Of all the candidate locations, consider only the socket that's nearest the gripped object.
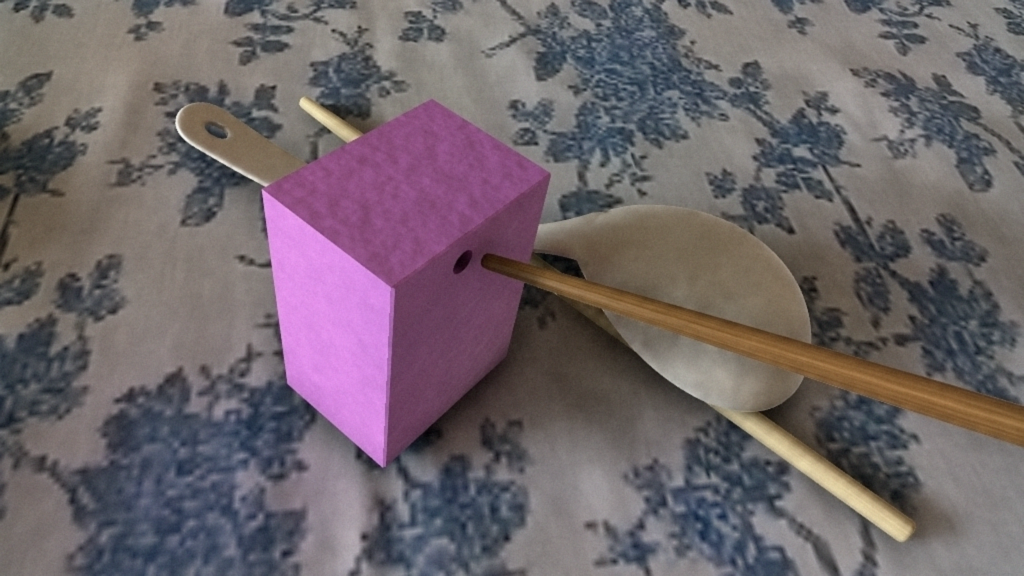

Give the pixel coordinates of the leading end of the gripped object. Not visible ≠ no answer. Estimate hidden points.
(483, 259)
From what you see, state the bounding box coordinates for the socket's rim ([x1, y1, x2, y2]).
[453, 249, 472, 274]
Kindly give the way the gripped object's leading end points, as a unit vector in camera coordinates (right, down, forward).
[-0.91, -0.29, 0.31]
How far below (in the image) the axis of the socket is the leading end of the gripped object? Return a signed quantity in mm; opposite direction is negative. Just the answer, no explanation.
-2
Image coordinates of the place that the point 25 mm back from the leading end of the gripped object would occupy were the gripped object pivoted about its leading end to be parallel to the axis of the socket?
(594, 337)
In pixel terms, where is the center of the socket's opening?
(462, 262)
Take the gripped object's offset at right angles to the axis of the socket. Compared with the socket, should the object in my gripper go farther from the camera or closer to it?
It should go closer to the camera.
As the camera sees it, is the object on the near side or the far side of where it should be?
the far side
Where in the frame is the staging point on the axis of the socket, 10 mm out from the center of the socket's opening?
(505, 292)
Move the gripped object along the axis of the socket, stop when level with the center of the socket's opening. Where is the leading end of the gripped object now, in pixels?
(477, 255)
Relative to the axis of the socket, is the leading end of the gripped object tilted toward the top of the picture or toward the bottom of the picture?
Down
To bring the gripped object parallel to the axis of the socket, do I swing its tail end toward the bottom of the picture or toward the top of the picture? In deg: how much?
17 degrees down
